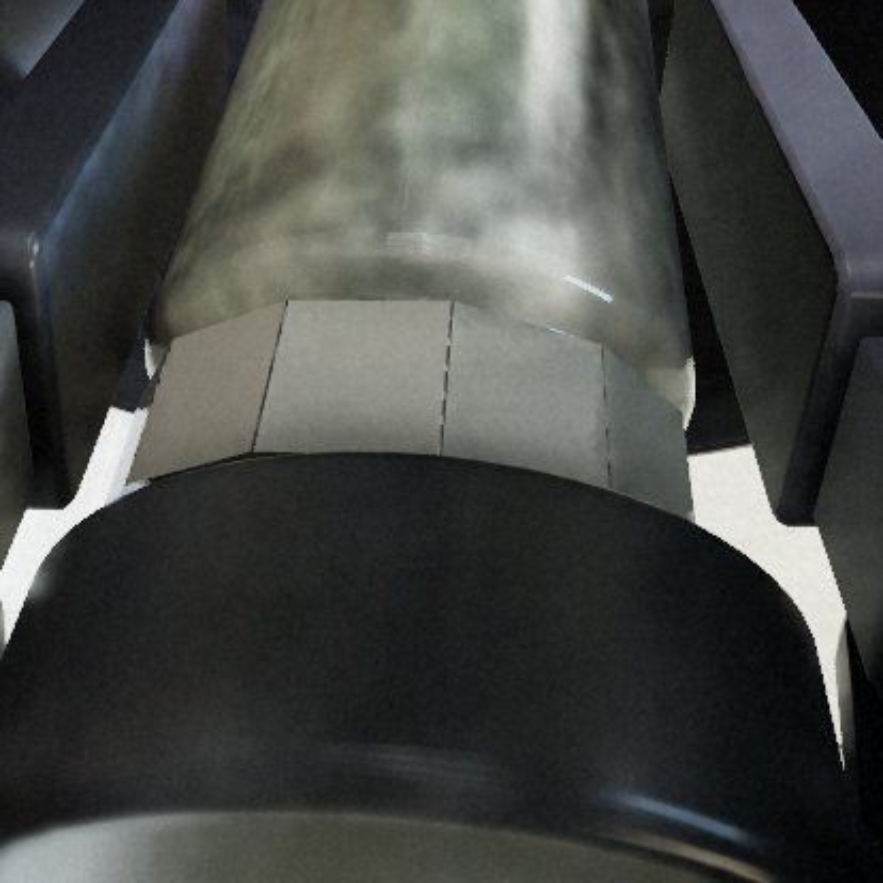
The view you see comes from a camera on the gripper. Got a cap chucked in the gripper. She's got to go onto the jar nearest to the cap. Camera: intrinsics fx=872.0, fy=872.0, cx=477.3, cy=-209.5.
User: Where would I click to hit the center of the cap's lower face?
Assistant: (419, 659)

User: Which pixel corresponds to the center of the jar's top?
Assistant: (397, 580)

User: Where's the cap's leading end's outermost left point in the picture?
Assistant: (36, 622)

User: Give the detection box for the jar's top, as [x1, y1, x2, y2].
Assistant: [99, 452, 700, 668]

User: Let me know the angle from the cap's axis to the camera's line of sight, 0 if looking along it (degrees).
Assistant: 72.0 deg

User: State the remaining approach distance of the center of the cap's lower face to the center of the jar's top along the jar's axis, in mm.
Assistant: 4.2 mm

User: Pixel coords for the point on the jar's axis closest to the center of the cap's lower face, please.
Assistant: (387, 671)

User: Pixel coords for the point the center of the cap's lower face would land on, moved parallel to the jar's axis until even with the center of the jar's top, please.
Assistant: (427, 565)

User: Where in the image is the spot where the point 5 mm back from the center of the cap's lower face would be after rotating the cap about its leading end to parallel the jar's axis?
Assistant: (408, 789)

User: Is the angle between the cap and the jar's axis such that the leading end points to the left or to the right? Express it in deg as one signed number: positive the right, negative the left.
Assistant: -0.3

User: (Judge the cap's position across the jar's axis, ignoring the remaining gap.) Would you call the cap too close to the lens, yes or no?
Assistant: Yes

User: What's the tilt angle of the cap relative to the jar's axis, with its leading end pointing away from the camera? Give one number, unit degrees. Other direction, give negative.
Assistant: 6.3

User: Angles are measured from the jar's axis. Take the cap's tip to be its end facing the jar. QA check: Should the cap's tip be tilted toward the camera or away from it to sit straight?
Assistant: The tip should be tilted 6.3° toward the camera.

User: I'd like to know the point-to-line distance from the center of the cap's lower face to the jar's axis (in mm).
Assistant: 3.7 mm
